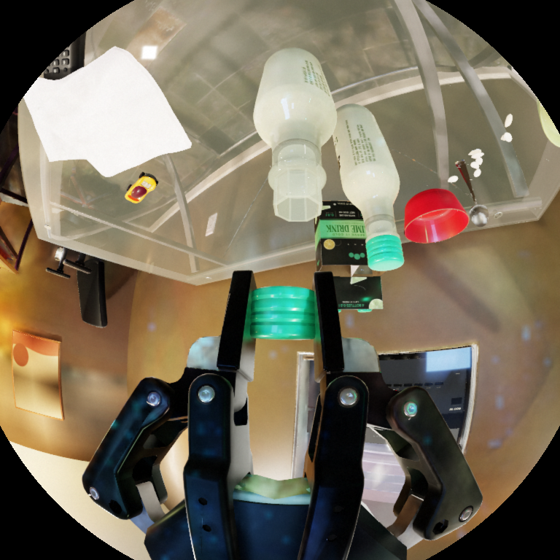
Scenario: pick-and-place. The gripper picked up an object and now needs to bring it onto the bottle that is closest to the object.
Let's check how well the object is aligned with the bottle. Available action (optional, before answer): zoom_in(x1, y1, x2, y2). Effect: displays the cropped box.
zoom_in(170, 130, 400, 360)
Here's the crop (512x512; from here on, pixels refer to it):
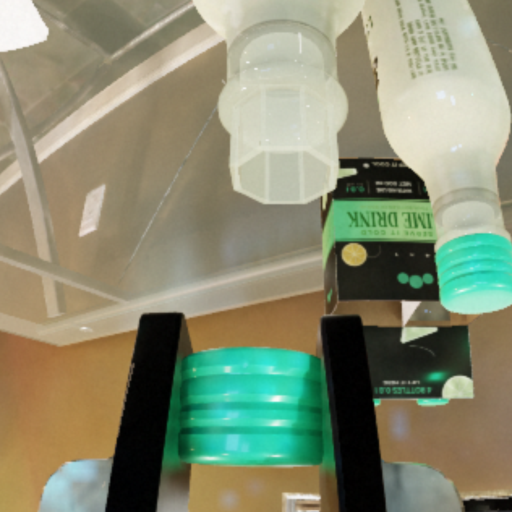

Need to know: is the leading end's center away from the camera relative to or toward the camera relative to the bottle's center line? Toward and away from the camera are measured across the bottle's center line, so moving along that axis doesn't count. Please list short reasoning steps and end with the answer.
Leading end at (253, 362), bottle at (284, 177)
Gap along the axis ≈ 31.7 mm
Pushed straight on, it lands at (256, 203)
Its miss has a component of 26.3 px away from the camera
Scale that way ≈ 2.82 px/mm
Offset = 26.3 / 2.82 = 9.3 mm
Answer: Away

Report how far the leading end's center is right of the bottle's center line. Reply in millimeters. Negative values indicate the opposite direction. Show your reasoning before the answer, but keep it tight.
Leading end at (253, 362), bottle at (284, 177)
Gap along the axis ≈ 31.7 mm
Pushed straight on, it lands at (256, 203)
Its miss has a component of 28.0 px left
Scale that way ≈ 5.34 px/mm
Offset = 28.0 / 5.34 = 5.2 mm
Answer: -5.2

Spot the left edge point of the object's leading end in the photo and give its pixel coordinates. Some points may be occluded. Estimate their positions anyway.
(180, 361)

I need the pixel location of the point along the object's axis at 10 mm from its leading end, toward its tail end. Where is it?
(252, 420)

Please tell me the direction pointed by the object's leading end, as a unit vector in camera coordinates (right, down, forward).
[0.02, -0.96, 0.26]
